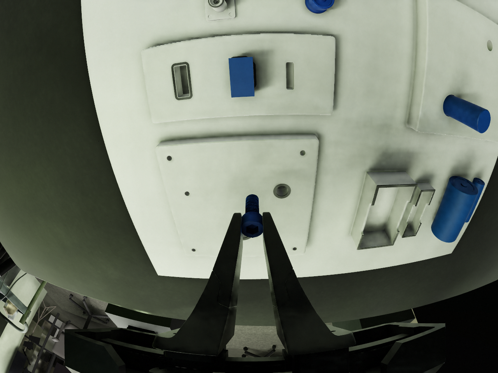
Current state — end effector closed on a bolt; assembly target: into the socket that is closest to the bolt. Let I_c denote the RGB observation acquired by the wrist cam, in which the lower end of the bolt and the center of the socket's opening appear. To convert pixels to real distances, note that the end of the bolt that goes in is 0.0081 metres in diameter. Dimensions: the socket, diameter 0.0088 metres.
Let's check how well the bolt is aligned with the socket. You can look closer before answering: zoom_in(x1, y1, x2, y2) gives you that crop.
zoom_in(190, 130, 320, 260)
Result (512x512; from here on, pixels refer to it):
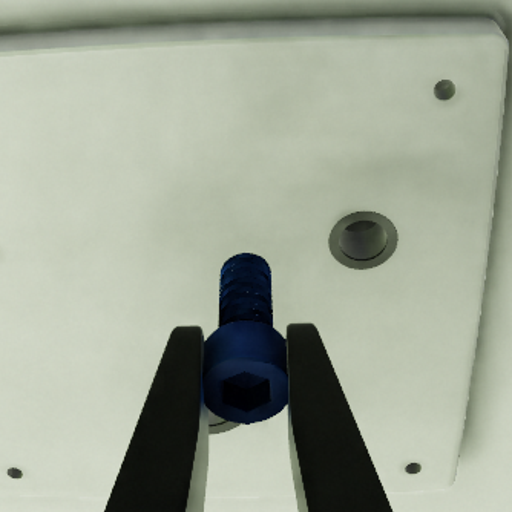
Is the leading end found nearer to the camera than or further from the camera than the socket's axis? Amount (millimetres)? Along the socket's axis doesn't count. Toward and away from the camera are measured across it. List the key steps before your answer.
Leading end at (245,271), socket at (363,241)
Gap along the axis ≈ 18.3 mm
Pushed straight in, it lands at (246,212)
Its miss has a component of 38.0 px nearer to the camera
Scale that way ≈ 4.72 px/mm
Offset = 38.0 / 4.72 = 8.1 mm
Final answer: 8.1 mm nearer
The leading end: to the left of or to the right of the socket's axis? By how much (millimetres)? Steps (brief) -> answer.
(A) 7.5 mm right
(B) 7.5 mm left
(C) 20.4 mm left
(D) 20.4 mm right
Leading end at (245,271), socket at (363,241)
Gap along the axis ≈ 18.3 mm
Pushed straight in, it lands at (246,212)
Its miss has a component of 113.9 px to the left
Scale that way ≈ 5.58 px/mm
Offset = 113.9 / 5.58 = 20.4 mm
Final answer: C
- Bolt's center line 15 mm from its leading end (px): (245,330)
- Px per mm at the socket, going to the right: 5.5
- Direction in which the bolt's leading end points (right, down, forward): [0.01, -0.53, 0.85]
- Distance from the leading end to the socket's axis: 21.9 mm
